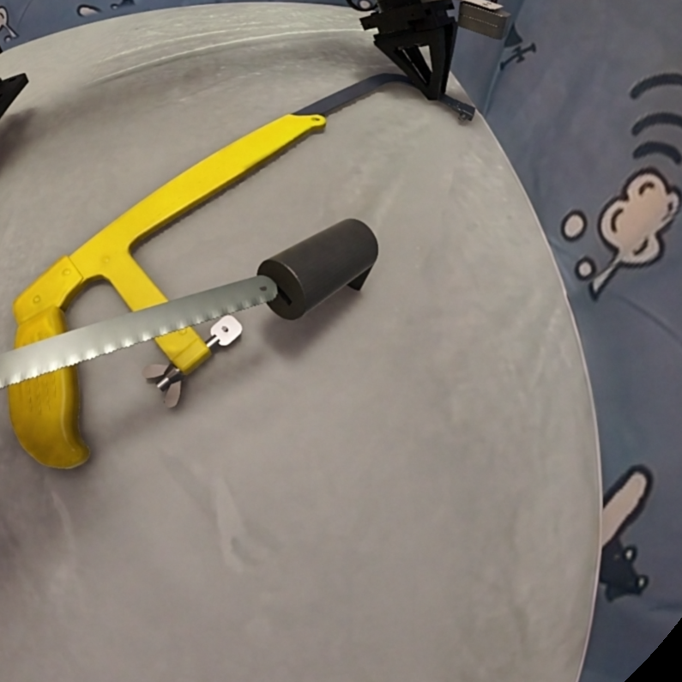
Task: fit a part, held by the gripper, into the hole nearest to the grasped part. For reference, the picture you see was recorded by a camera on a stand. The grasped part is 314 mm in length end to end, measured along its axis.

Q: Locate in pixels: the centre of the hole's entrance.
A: (279, 290)
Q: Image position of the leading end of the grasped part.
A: (276, 284)
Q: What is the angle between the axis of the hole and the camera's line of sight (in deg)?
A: 54
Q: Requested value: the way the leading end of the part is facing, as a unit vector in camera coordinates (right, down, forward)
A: [0.84, -0.28, 0.46]
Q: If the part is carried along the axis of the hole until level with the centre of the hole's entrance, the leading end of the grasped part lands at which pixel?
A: (285, 279)
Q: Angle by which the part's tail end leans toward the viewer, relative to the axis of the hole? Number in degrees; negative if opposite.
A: -5
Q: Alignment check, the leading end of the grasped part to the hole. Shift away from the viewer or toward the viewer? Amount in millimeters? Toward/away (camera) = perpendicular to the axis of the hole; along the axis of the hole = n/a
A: 7.6 mm away
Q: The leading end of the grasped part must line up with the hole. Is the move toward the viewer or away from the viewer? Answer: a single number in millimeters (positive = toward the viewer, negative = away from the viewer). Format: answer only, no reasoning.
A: -7.6
